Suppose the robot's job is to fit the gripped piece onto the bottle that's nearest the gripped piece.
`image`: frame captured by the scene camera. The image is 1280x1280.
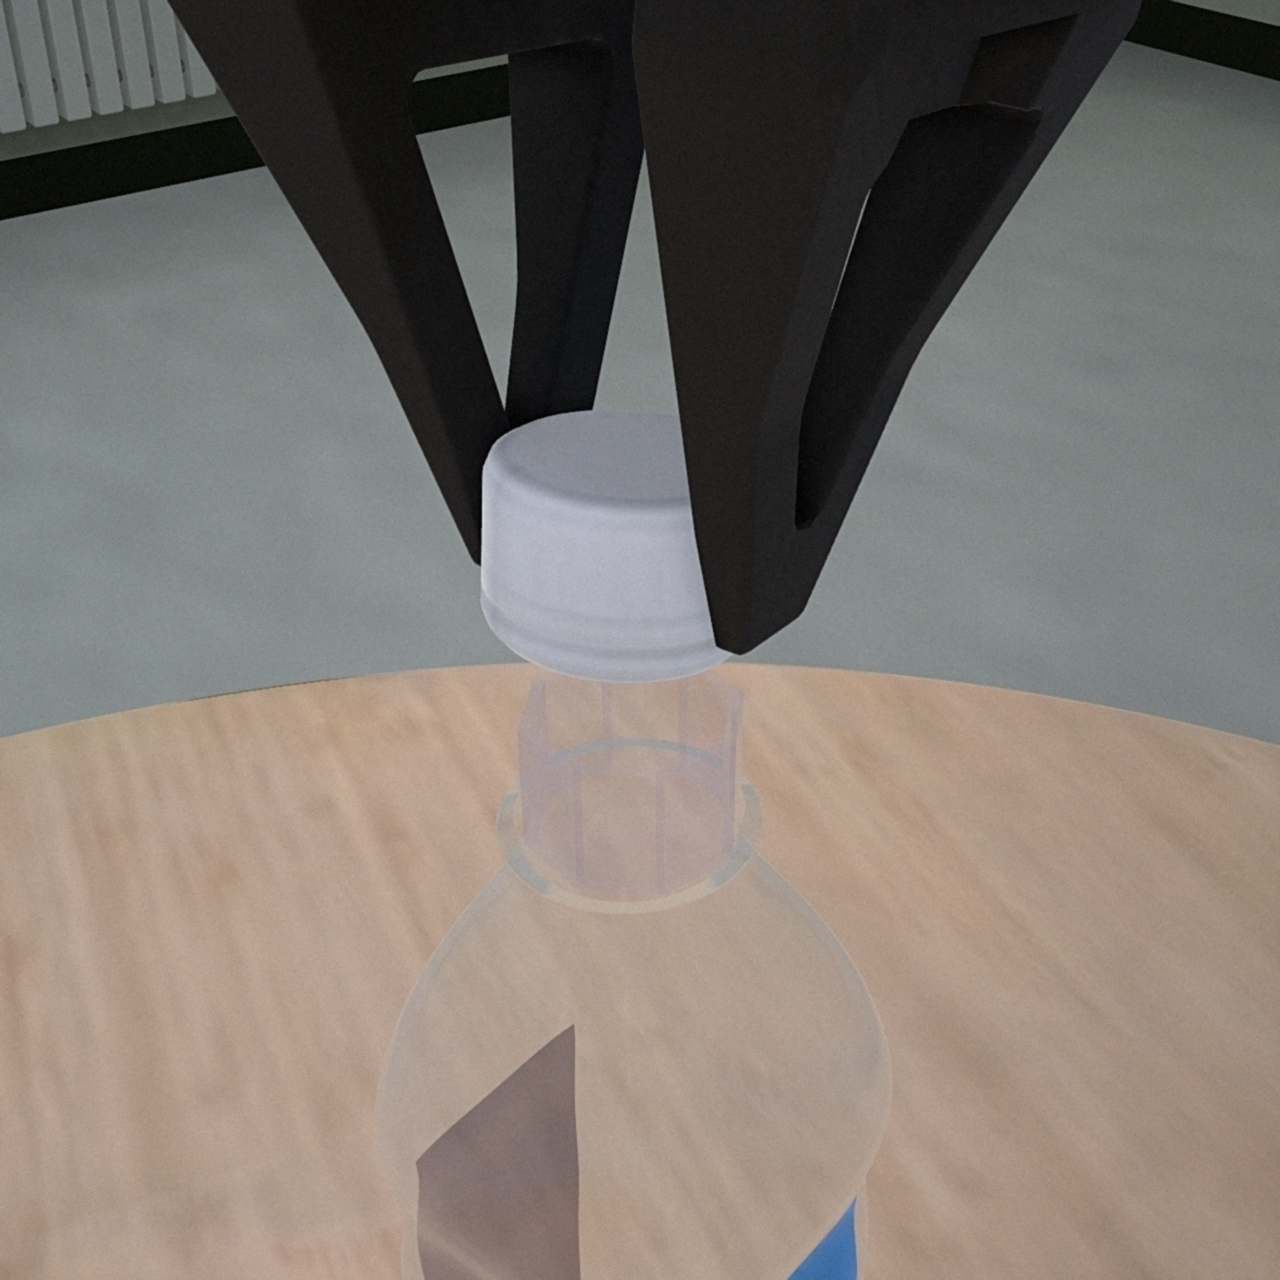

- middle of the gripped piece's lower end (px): (618, 625)
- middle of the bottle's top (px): (631, 710)
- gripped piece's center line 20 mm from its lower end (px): (628, 466)
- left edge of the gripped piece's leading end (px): (485, 619)
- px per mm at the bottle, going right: 8.6
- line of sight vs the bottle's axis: 55.4°
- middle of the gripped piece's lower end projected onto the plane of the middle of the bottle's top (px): (619, 679)
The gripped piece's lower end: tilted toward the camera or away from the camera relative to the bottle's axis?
toward
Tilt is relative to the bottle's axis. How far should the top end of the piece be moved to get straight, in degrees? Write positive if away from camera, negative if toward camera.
-5.5°
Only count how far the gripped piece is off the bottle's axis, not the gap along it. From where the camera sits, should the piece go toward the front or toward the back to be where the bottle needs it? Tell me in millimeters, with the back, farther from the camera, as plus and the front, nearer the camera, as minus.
-7 mm
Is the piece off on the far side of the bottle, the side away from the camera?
Yes
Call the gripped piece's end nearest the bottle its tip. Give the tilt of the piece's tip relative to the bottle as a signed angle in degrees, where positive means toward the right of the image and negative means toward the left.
-4.2°
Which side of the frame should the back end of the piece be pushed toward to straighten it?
Left
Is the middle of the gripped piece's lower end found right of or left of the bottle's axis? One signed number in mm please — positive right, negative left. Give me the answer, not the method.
-1
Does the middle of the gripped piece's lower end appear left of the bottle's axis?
yes
